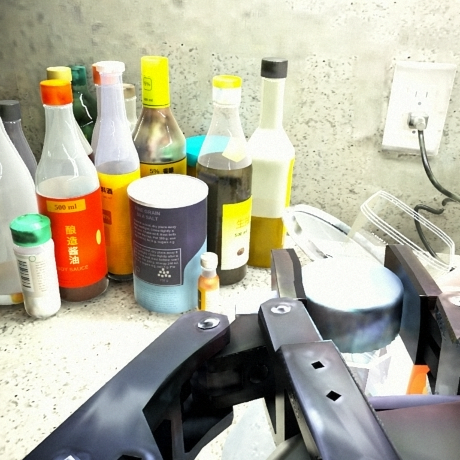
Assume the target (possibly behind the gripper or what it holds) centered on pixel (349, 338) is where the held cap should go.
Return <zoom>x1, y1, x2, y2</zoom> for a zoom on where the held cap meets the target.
<zoom>260, 250, 430, 420</zoom>
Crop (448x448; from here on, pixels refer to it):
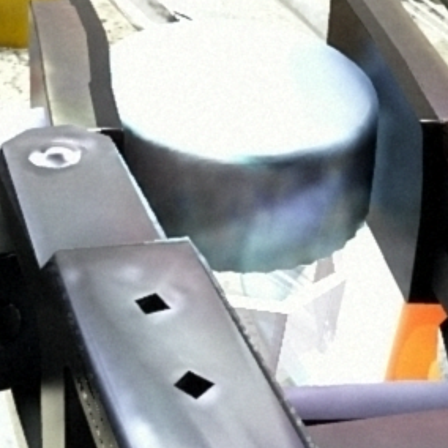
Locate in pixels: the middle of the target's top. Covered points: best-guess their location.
(235, 234)
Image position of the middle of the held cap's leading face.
(223, 187)
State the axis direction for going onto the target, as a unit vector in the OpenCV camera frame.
[-0.03, 0.89, 0.45]
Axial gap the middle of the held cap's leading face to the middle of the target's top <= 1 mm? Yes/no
No
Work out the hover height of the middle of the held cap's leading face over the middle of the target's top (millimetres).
7
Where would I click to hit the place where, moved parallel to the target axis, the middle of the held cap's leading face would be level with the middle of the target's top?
(216, 233)
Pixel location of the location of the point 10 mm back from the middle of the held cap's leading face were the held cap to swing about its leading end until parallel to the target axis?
(235, 116)
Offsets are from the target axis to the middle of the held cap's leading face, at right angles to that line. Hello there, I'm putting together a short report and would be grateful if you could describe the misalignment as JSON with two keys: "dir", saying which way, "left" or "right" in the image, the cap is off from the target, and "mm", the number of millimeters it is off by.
{"dir": "left", "mm": 2}
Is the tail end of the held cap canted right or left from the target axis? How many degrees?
4° left
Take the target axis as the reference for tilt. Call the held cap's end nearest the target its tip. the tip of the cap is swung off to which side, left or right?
right
